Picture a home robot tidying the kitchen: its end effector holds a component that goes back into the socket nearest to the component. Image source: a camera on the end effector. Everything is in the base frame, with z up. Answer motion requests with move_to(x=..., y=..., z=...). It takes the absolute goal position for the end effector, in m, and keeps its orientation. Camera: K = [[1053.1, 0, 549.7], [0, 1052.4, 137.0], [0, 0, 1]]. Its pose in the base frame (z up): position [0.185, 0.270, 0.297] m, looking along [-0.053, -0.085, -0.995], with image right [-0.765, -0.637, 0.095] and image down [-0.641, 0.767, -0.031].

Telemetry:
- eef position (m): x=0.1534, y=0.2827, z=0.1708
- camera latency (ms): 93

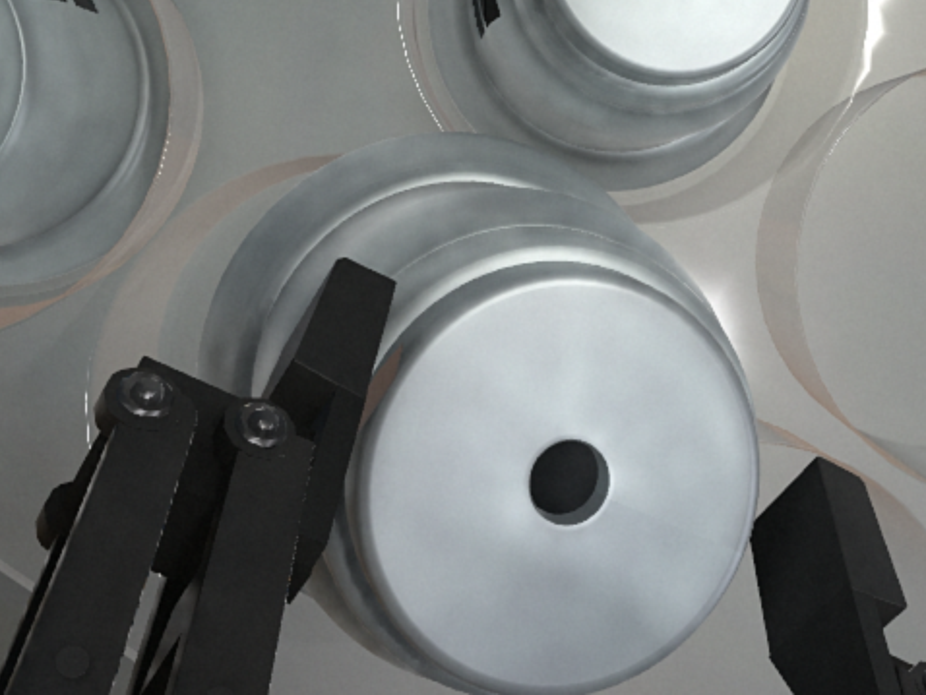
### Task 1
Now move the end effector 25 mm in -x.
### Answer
move_to(x=0.1284, y=0.2827, z=0.1708)
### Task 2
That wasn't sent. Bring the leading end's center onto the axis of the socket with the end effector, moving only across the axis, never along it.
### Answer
move_to(x=0.1652, y=0.3034, z=0.1708)
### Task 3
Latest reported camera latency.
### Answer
93 ms
